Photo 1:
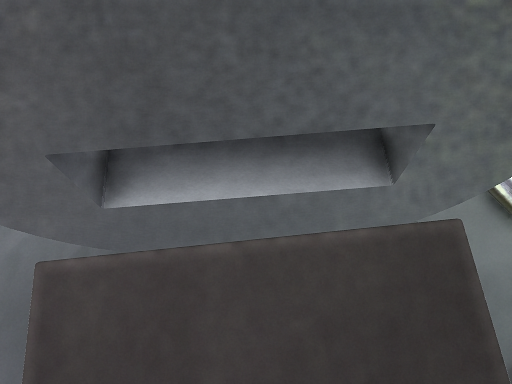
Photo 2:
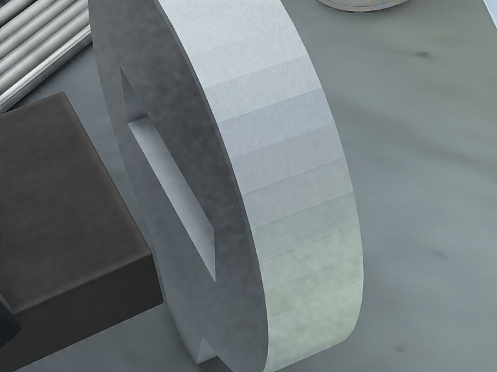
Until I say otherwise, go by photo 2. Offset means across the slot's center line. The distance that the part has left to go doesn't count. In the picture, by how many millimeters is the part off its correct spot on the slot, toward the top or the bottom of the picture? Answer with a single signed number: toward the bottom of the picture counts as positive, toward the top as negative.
+0.7 mm
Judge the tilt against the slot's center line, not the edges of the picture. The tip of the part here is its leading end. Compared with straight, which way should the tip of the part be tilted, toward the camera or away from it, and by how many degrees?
Away from the camera, 2°
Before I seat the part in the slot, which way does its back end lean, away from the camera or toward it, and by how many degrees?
Away from the camera, by 2 degrees.
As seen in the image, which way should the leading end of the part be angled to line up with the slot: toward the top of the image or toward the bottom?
bottom
